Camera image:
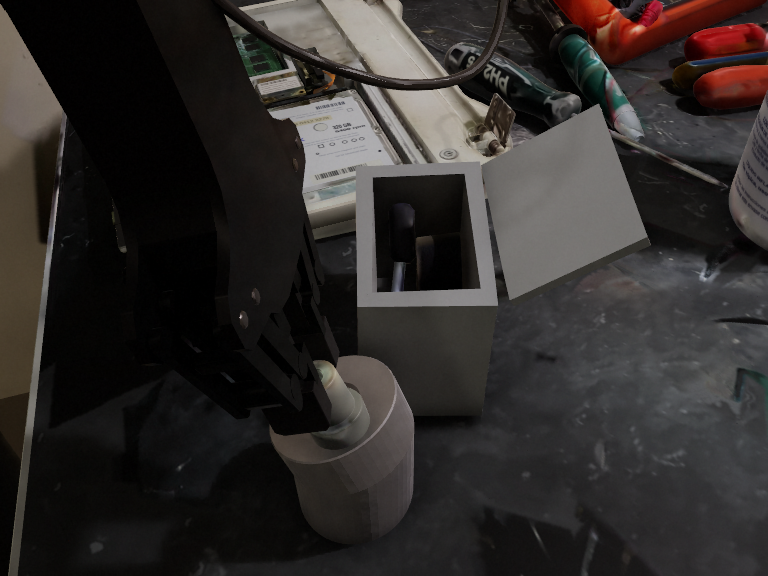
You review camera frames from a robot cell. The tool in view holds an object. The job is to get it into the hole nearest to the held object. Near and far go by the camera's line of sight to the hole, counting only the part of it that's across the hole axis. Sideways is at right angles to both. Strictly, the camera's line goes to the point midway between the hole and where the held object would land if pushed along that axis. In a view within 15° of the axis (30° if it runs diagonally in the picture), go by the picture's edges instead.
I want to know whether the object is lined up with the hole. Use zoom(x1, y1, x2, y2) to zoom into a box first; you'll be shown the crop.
zoom(220, 310, 420, 510)
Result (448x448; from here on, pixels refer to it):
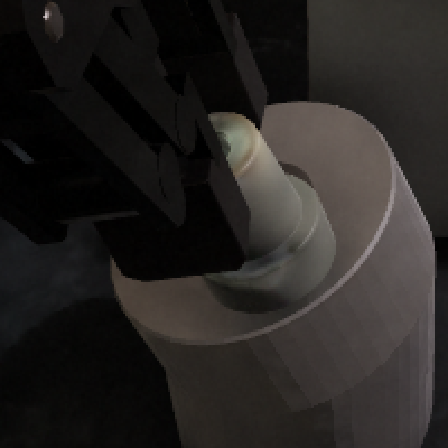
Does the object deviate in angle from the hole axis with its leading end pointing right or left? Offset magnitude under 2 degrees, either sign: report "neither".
Left
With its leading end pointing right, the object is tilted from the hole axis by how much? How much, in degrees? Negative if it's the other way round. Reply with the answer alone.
-6
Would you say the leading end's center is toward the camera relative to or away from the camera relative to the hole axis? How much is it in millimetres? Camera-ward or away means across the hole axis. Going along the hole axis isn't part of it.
15.1 mm toward
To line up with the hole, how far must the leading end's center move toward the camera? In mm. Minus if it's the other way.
-15.1
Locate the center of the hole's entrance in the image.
(249, 213)
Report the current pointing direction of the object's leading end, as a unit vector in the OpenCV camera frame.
[0.24, 0.77, 0.59]
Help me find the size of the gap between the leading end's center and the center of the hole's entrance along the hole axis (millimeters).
3.0
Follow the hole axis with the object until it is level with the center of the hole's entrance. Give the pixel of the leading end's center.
(278, 273)
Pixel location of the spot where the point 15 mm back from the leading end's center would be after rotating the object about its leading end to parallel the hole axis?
(231, 196)
